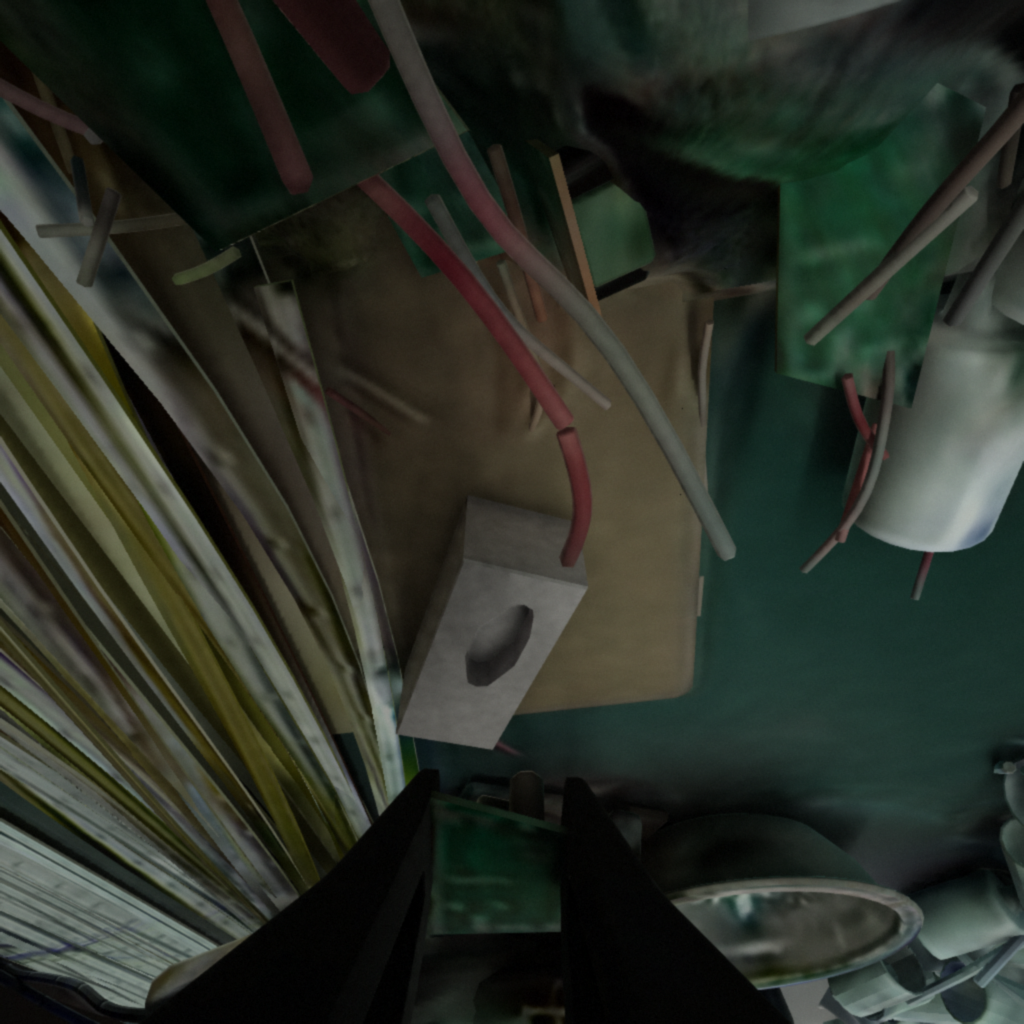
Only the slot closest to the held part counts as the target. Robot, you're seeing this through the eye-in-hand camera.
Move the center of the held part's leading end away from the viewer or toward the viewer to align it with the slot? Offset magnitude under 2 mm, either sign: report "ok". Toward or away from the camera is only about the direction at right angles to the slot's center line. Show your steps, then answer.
Leading end at (498, 816), slot at (496, 648)
Gap along the axis ≈ 37.7 mm
Pushed straight in, it lands at (499, 647)
Its miss has a component of 1.0 px toward the viewer
Scale that way ≈ 2.78 px/mm
Offset = 1.0 / 2.78 = 0.4 mm
Answer: ok
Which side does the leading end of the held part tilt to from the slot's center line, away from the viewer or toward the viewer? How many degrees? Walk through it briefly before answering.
If it were straight, the held part would be seen about 66° from end-on
It's seen about 58° from end-on
Its tail end leans 66 - 58 = 8° toward the viewer, so its leading end points away from the viewer
Answer: away, 8 degrees
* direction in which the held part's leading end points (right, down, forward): [-0.03, -0.51, 0.86]
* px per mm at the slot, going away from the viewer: 2.8
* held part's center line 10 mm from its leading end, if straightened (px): (498, 878)
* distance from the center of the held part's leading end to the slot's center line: 0.7 mm
